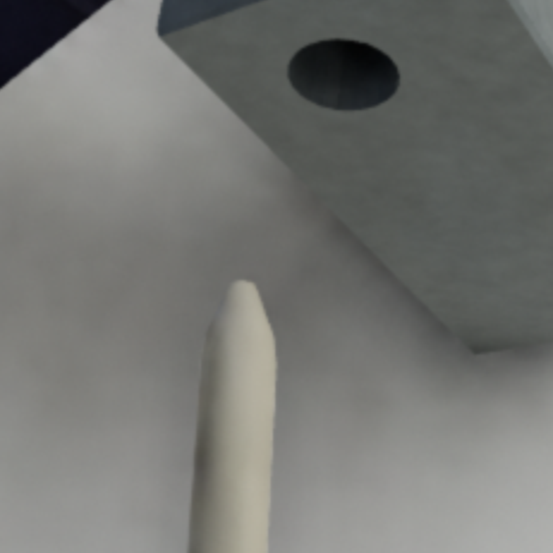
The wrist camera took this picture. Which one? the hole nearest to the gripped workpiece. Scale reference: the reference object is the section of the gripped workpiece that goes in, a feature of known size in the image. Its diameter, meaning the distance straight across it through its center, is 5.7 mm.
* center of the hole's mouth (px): [343, 76]
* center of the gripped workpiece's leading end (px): [242, 285]
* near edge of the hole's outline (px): [349, 39]
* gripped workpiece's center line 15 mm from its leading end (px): [231, 480]
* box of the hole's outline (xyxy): [287, 39, 399, 110]
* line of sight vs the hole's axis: 53 degrees
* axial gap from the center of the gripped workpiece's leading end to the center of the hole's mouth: 16.4 mm
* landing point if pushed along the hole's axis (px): [270, 103]

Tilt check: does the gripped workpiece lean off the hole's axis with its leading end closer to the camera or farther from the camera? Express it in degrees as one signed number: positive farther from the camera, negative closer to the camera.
-6

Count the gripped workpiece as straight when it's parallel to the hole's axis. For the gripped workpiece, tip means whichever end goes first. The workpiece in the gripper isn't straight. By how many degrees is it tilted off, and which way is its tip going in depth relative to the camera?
6°, tip toward the camera

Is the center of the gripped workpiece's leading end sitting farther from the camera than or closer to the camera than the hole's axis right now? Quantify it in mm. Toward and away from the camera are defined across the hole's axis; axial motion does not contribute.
farther, 4.5 mm

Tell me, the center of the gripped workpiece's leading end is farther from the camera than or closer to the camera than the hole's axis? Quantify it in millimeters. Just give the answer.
farther, 4.5 mm

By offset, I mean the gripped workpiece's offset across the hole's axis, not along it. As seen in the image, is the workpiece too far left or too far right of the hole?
Too far left

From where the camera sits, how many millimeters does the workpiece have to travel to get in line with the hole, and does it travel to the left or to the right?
5.2 mm, to the right

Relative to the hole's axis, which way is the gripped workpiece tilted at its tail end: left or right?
right

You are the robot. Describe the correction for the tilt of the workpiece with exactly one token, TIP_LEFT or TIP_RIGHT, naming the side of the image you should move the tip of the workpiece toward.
TIP_RIGHT
